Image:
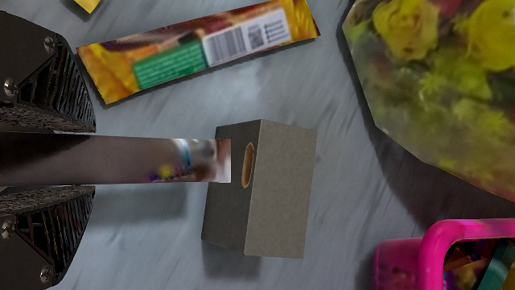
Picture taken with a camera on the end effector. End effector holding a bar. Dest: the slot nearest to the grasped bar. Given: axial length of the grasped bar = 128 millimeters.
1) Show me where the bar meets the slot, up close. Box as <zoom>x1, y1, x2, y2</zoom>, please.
<zoom>20, 30, 270, 280</zoom>
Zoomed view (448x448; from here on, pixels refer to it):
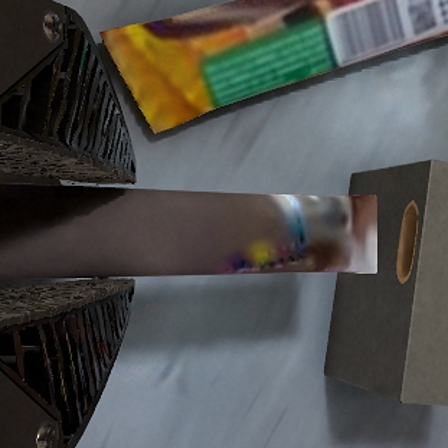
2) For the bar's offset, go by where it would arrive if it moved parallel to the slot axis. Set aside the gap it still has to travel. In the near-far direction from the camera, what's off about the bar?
It's too near the camera.
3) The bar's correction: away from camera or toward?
Away from the camera.
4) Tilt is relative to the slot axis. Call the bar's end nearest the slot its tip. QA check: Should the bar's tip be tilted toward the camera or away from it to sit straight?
The tip should be tilted 10.3° toward the camera.
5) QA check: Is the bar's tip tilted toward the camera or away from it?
The tip is tilted 10.3° away from the camera.
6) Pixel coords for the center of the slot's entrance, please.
(407, 241)
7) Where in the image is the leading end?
(376, 234)
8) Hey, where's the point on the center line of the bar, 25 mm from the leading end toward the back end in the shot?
(299, 233)
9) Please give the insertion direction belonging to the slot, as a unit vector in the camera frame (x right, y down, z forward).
[0.87, 0.17, 0.47]
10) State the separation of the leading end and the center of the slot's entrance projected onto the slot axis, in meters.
0.0176
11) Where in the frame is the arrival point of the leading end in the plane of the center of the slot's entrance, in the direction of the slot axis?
(430, 243)
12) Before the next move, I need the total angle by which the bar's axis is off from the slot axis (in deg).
12.7
